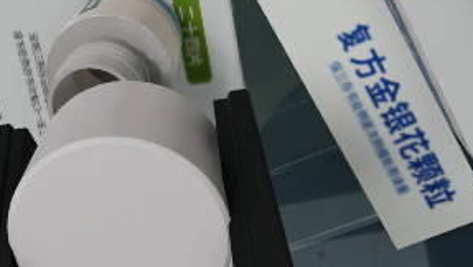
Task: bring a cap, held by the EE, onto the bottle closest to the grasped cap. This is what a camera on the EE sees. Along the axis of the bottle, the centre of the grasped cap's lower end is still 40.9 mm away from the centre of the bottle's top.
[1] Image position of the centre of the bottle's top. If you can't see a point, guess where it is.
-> (92, 107)

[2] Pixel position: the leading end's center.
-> (132, 167)

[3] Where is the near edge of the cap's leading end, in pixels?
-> (166, 86)

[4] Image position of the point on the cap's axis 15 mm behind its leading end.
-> (124, 206)

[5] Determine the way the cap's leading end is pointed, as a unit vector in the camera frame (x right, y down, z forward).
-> [0.10, -0.32, 0.94]

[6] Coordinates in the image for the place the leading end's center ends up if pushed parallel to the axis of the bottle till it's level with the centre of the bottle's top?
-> (154, 93)

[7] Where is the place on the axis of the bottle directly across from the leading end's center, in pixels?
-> (55, 183)

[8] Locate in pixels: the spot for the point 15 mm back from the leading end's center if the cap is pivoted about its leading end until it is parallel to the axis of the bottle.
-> (120, 206)

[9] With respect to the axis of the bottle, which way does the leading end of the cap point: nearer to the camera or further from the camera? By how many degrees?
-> 1 degree further

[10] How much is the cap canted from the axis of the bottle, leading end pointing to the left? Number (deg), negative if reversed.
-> 3

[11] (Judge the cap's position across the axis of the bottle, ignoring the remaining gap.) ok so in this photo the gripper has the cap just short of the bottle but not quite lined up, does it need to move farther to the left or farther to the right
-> farther to the left

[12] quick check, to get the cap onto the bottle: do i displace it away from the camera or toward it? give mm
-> away from the camera, 11 mm

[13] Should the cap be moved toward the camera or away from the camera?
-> away from the camera
